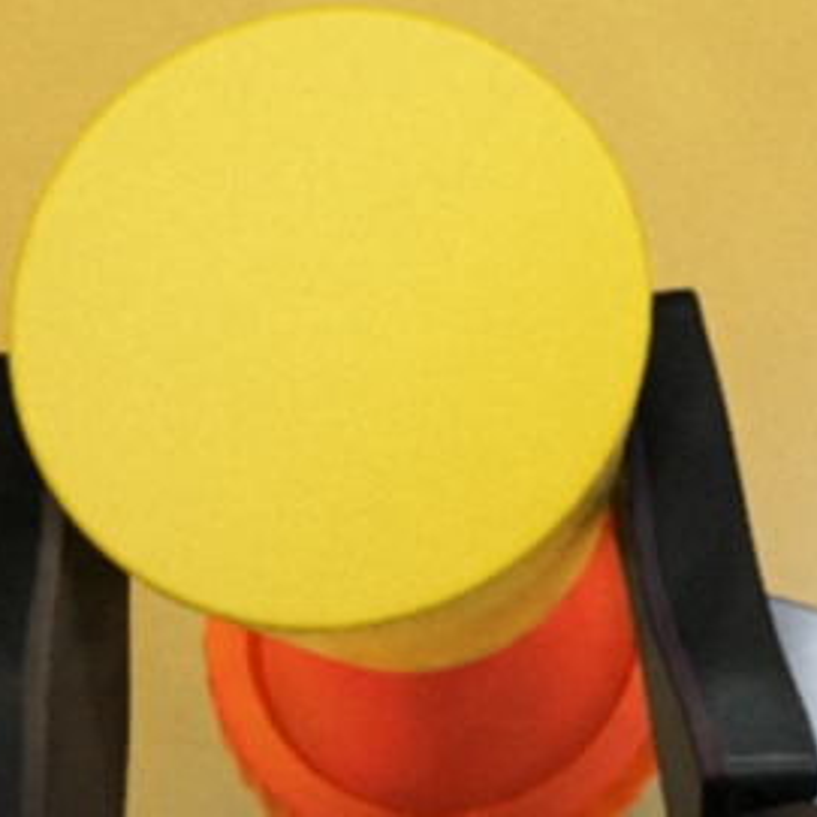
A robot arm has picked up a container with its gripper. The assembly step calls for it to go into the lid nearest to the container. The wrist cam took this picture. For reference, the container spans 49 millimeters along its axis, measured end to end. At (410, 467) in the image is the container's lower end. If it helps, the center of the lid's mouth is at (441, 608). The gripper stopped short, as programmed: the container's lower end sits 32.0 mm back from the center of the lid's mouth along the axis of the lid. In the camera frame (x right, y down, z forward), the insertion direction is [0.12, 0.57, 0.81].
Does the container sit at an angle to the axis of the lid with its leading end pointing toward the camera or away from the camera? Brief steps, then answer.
Leading end at (410, 467)
30 mm back along its center line: (364, 375)
If it were straight, that would be at (352, 294)
The difference has a component of 75.0 px toward the camera
At about 11.81 px/mm, that's 75.0 / 11.81 = 6.4 mm
Its upper end leans asin(6.4 / 30) = 12° that way, so its leading end points away from the camera
=> away
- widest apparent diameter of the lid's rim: 400 px
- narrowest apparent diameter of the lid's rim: 369 px
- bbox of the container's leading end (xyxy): [212, 275, 612, 674]
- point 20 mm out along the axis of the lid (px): (412, 526)
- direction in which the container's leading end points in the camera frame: [0.09, 0.39, 0.92]
